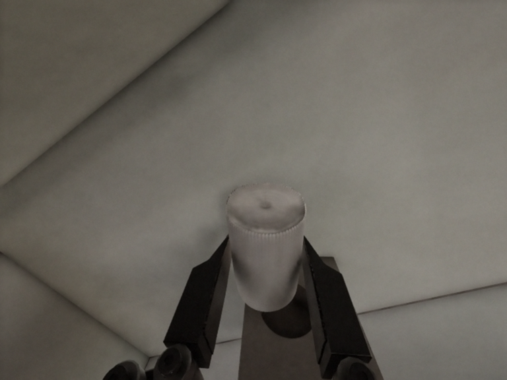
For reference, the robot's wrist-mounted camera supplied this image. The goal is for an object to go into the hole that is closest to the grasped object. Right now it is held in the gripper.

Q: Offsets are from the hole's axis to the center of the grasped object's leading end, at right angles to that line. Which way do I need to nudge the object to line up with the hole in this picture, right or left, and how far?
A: Right, 14.5 mm

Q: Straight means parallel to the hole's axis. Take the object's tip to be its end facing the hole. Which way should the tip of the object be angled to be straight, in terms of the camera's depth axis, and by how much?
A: Toward the camera, 7°

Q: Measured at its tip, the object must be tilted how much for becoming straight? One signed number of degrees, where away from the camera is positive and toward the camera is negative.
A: -7°

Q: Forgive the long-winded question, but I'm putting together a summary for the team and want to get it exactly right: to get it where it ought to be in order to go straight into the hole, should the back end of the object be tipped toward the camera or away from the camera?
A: Away
